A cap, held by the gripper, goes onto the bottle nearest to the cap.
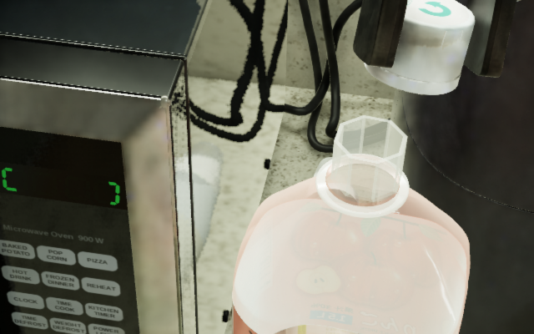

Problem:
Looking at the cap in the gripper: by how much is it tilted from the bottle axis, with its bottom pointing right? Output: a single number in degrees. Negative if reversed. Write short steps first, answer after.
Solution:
Bottom at (410, 72)
20 mm back along its center line: (426, 16)
If it were straight, that would be at (418, 21)
The difference has a component of 7.6 px right
At about 3.23 px/mm, that's 7.6 / 3.23 = 2.4 mm
Its rear end leans asin(2.4 / 20) = 7° that way, so its bottom points left
So: -7

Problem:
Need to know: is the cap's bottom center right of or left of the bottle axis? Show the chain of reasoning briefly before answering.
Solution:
Bottom at (410, 72), bottle at (371, 138)
Gap along the axis ≈ 26.1 mm
Pushed straight on, it lands at (401, 134)
Its miss has a component of 29.9 px right
Scale that way ≈ 2.96 px/mm
Offset = 29.9 / 2.96 = 10.1 mm
So: Right

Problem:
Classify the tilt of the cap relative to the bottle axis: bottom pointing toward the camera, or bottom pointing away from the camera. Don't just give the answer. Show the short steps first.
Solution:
Bottom at (410, 72)
20 mm back along its center line: (426, 16)
If it were straight, that would be at (418, 21)
The difference has a component of 7.3 px away from the camera
At about 1.79 px/mm, that's 7.3 / 1.79 = 4.1 mm
Its rear end leans asin(4.1 / 20) = 12° that way, so its bottom points toward the camera
So: Toward

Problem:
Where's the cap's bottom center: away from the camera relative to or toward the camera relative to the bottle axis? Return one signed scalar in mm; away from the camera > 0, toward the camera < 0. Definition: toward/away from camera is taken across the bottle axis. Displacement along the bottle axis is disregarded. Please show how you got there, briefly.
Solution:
Bottom at (410, 72), bottle at (371, 138)
Gap along the axis ≈ 26.1 mm
Pushed straight on, it lands at (401, 134)
Its miss has a component of 8.4 px away from the camera
Scale that way ≈ 1.89 px/mm
Offset = 8.4 / 1.89 = 4.4 mm
So: +4.4

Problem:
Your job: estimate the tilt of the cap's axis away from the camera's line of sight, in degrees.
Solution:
66°

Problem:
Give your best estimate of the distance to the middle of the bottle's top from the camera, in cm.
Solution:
35.5 cm

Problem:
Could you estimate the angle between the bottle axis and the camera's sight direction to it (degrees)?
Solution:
50°
